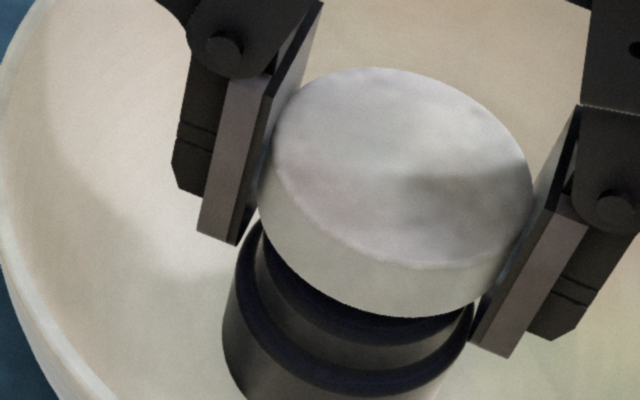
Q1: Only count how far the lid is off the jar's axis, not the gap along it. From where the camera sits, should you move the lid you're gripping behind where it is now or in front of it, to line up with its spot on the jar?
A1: In front
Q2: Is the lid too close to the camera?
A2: No.
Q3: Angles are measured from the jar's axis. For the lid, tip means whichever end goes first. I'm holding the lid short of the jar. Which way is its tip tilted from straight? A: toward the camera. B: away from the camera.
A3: A
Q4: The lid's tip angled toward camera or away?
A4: toward
